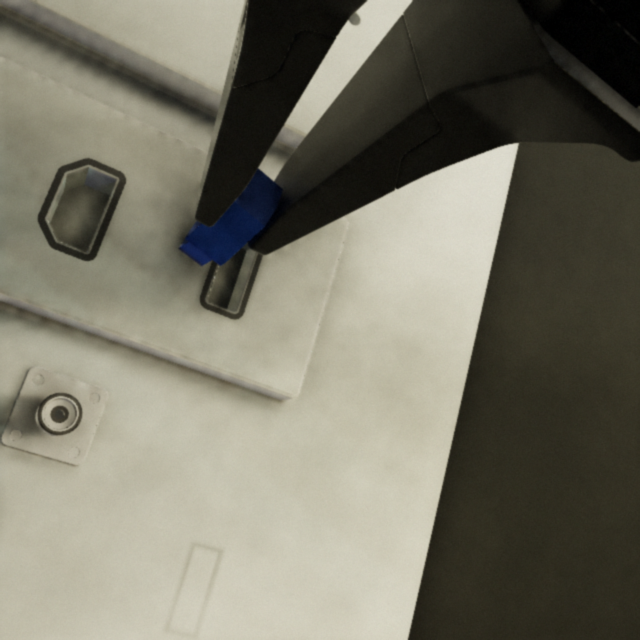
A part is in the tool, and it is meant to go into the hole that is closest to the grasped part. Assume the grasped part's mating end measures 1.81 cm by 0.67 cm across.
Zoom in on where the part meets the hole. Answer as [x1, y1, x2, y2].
[100, 100, 340, 340]
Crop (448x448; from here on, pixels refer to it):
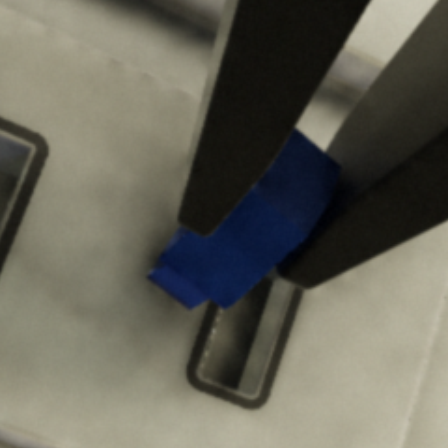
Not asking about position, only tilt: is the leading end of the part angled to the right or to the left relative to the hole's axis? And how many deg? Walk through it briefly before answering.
Leading end at (205, 238)
20 mm back along its center line: (273, 191)
If it were straight, that would be at (251, 188)
The difference has a component of 23.3 px to the right
At about 8.72 px/mm, that's 23.3 / 8.72 = 2.7 mm
Its rear end leans asin(2.7 / 20) = 8° that way, so its leading end points to the left
So: left, 8°
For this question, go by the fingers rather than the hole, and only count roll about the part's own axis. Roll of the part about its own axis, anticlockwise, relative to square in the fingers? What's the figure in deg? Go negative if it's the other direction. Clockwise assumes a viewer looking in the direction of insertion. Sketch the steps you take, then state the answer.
Across its leading end, its midline runs from (183, 221) to (226, 255)
Square in the fingers, that would run from (181, 226) to (228, 250)
So it's rolled about 12° clockwise
So: -12
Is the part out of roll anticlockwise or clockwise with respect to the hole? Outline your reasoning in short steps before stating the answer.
Across its leading end, its midline runs from (183, 221) to (226, 255)
Matched to the hole, that would run from (181, 227) to (228, 250)
So it's rolled about 14° clockwise
So: clockwise
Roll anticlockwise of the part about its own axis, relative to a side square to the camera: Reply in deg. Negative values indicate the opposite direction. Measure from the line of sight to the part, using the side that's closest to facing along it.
+19
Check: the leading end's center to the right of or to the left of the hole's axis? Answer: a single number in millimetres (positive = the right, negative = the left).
-6.9
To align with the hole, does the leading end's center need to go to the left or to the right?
right
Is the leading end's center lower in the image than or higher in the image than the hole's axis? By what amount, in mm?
higher, 8.6 mm
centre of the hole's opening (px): (250, 316)
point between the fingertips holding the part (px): (249, 234)
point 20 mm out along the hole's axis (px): (300, 277)
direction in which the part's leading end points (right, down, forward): [-0.52, 0.15, 0.84]
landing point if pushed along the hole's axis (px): (199, 245)
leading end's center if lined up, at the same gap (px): (257, 311)
